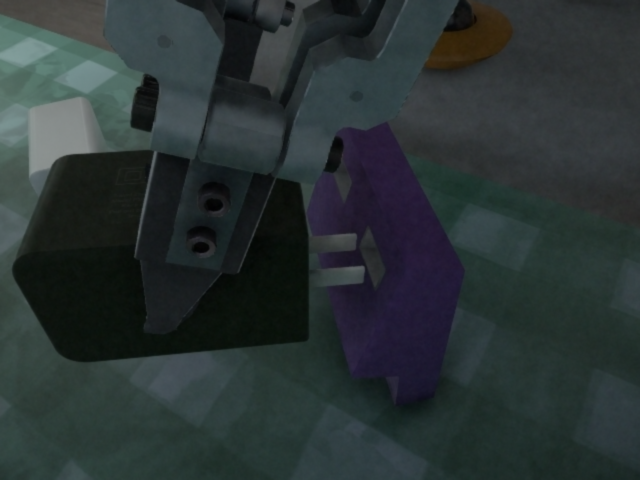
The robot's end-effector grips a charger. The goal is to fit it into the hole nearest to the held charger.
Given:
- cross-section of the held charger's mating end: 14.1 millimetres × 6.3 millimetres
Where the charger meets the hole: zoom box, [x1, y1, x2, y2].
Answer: [200, 100, 440, 340]
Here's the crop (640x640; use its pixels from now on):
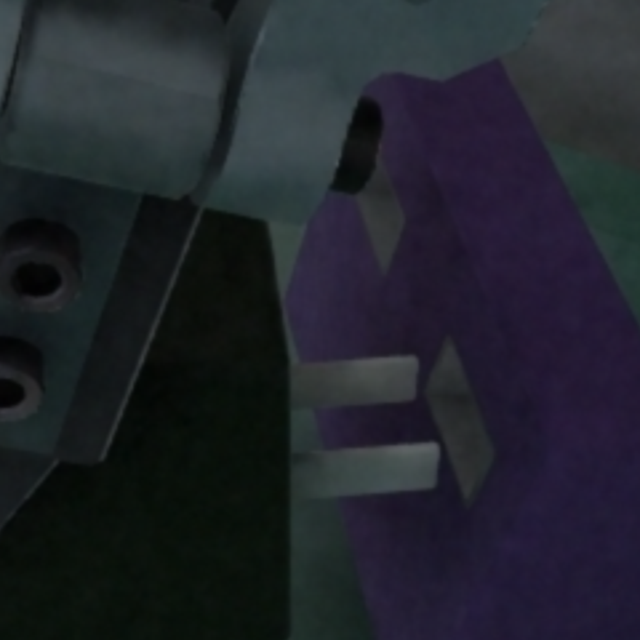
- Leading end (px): (426, 420)
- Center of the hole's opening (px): (457, 420)
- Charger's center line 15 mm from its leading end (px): (283, 431)
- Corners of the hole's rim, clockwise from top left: (449, 341), (491, 449), (466, 502), (427, 394)
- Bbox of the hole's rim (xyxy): [427, 341, 491, 502]
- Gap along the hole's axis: 4.3 mm
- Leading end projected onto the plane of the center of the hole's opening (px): (464, 421)
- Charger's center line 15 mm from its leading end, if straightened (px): (289, 415)
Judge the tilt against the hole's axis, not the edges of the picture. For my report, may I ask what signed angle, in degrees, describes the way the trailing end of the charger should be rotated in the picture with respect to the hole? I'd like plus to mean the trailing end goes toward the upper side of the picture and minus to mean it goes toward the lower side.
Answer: +6°
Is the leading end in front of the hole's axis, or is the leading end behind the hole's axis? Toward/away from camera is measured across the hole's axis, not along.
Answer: In front
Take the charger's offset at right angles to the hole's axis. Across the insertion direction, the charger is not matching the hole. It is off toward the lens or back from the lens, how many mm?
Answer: Toward the lens, 1.7 mm.
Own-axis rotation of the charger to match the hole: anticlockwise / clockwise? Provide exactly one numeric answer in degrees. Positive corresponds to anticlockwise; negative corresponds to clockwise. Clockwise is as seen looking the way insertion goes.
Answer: 0
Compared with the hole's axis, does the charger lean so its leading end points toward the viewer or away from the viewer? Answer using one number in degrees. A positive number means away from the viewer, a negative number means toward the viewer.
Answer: -13
